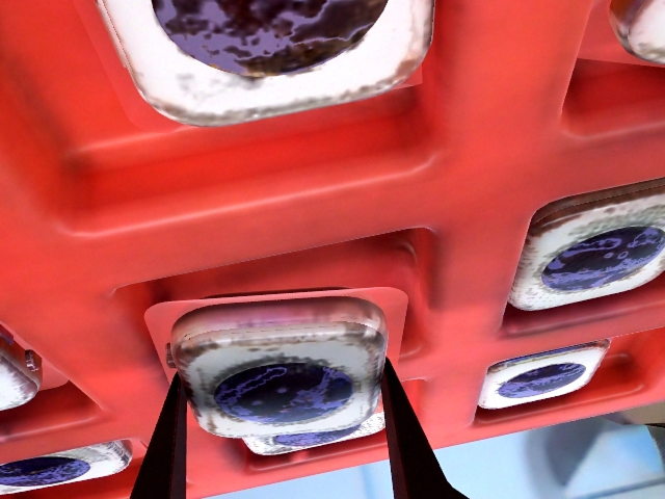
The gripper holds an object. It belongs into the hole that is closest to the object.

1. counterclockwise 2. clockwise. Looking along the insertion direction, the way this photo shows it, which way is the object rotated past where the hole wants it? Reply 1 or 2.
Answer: 2

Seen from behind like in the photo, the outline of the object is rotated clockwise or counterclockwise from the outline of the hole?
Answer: clockwise

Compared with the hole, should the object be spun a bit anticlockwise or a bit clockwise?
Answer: anticlockwise

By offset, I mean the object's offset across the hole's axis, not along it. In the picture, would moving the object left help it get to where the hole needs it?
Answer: No

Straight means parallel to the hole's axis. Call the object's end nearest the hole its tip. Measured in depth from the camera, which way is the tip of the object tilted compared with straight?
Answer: Away from the camera

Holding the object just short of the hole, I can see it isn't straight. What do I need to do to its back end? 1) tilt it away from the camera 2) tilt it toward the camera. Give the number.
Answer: 1

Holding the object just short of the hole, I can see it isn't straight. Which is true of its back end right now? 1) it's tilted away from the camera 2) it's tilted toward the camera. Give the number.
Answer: 2

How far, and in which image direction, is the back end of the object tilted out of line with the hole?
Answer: 5.9° to the left

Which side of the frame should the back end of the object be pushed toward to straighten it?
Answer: Right
